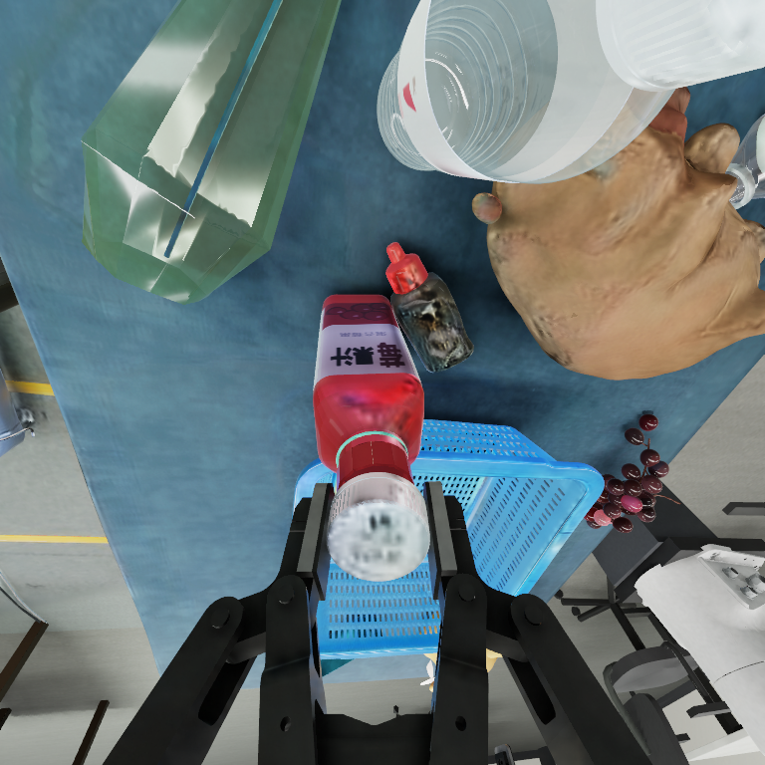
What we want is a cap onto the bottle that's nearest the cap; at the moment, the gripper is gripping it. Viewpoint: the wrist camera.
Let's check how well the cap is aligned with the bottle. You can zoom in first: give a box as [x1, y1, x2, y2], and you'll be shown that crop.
[300, 420, 470, 590]
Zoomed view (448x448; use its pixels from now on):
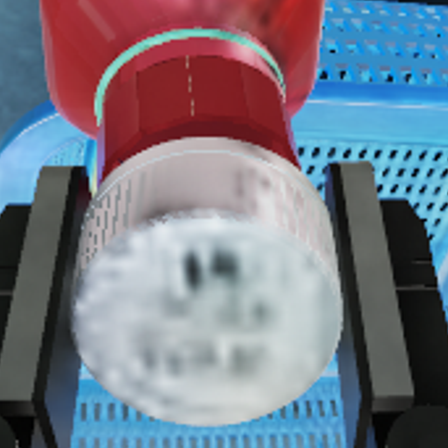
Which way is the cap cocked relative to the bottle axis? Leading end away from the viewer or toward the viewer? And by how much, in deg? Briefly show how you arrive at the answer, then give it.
Leading end at x=207, y=245
10 mm back along its center line: x=206, y=292
If it were straight, that would be at x=213, y=302
The difference has a component of 9.6 px toward the viewer
At about 4.01 px/mm, that's 9.6 / 4.01 = 2.4 mm
Its back end leans asin(2.4 / 10) = 14° that way, so its leading end points away from the viewer
=> 14° away
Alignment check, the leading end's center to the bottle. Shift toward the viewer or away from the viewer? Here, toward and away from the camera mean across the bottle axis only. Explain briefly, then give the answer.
Leading end at x=207, y=245, bottle at x=200, y=187
Gap along the axis ≈ 9.5 mm
Pushed straight on, it lands at x=201, y=195
Its miss has a component of 8.9 px away from the viewer
Scale that way ≈ 3.97 px/mm
Offset = 8.9 / 3.97 = 2.2 mm
=> Toward
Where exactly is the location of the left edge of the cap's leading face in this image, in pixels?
x=82, y=254
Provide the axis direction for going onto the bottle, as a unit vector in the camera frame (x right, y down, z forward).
[-0.11, -0.54, 0.83]
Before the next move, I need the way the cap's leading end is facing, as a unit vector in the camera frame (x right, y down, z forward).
[0.00, -0.34, 0.94]
